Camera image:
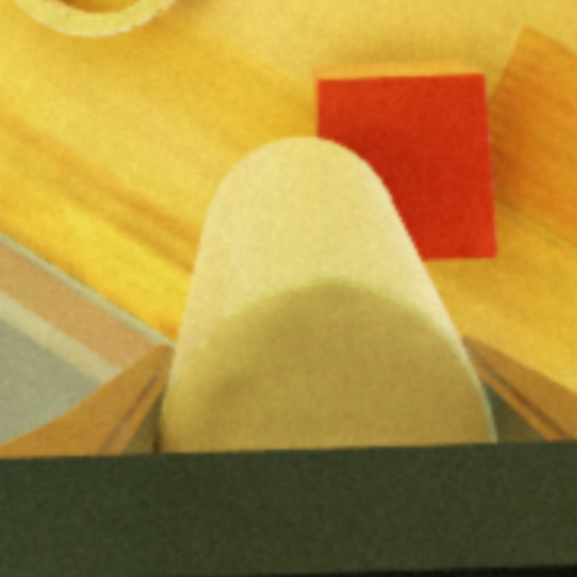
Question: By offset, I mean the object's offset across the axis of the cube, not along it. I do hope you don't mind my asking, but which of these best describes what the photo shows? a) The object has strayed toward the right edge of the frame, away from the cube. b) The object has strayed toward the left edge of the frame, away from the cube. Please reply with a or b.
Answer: b
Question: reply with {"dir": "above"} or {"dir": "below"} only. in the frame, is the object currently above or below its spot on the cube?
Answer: {"dir": "below"}
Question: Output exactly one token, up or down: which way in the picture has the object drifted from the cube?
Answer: down
